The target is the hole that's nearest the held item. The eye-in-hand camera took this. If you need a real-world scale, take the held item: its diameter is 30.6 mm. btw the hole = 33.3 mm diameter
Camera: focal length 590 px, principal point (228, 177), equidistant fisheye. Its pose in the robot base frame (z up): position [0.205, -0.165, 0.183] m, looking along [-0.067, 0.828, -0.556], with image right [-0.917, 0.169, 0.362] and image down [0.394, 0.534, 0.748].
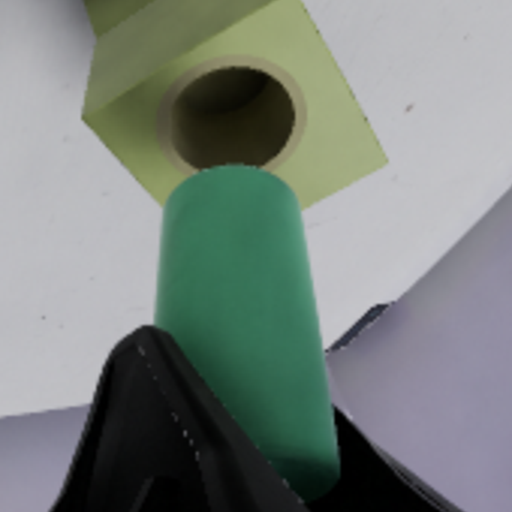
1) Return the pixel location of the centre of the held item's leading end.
(231, 215)
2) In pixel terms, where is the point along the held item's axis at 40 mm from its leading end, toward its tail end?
(237, 373)
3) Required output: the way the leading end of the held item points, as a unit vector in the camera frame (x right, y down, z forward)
[-0.02, -0.64, 0.77]
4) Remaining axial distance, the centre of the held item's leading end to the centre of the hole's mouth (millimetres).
31 mm
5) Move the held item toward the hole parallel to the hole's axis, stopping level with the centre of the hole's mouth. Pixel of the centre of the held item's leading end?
(216, 138)
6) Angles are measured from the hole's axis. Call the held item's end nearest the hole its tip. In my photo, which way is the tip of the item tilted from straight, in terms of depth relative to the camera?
Toward the camera
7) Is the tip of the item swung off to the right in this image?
Yes.
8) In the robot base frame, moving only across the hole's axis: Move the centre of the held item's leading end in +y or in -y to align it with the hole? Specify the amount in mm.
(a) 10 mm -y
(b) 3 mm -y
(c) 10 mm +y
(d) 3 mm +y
b
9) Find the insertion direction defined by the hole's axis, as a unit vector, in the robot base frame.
[-0.18, 0.32, -0.93]
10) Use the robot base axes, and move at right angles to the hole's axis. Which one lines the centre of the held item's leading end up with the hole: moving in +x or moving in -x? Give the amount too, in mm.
-x, 5 mm
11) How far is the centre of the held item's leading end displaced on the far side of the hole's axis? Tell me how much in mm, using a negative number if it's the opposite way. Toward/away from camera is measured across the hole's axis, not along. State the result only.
+3
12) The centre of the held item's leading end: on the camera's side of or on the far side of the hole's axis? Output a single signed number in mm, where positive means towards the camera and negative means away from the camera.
-3
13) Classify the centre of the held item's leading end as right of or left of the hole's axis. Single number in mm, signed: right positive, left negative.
-5
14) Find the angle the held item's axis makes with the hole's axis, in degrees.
6 deg
